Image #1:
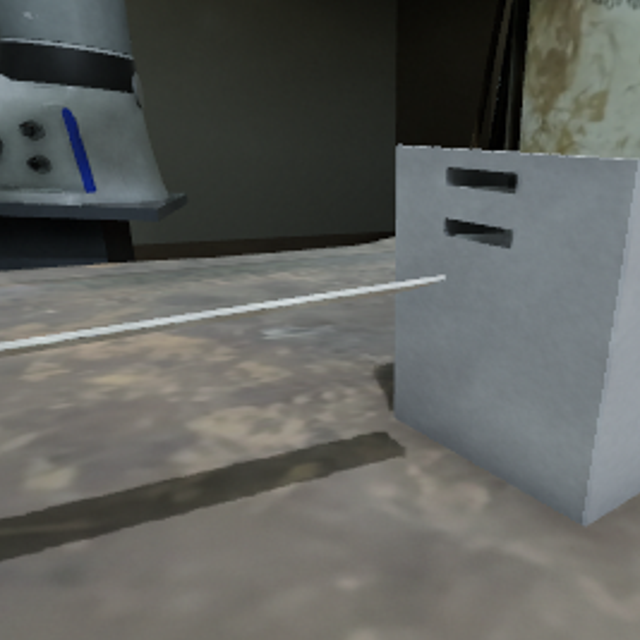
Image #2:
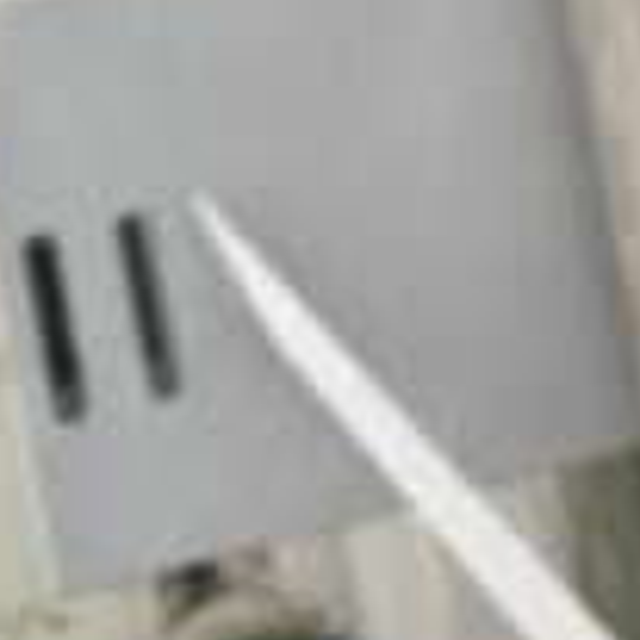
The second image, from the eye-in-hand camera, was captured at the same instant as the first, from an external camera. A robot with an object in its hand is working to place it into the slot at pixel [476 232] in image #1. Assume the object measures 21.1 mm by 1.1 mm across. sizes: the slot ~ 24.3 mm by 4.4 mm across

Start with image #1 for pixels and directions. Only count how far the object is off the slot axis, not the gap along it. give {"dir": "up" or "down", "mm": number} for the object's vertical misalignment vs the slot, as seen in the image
{"dir": "down", "mm": 10.8}

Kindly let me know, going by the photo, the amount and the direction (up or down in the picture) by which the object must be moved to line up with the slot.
Up, 10.8 mm

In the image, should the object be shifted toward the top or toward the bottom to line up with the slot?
Toward the top

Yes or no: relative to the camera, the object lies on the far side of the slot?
No

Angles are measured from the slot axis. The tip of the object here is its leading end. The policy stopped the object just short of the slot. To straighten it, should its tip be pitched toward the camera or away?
Its tip should be pitched away from the camera.

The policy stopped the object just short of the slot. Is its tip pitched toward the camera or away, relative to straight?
Its tip is pitched toward the camera.

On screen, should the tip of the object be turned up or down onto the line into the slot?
down

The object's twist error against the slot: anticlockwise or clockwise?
The twist error is anticlockwise.

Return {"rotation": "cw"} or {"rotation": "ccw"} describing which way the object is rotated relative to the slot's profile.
{"rotation": "ccw"}

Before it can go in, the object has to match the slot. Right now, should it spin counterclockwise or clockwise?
clockwise
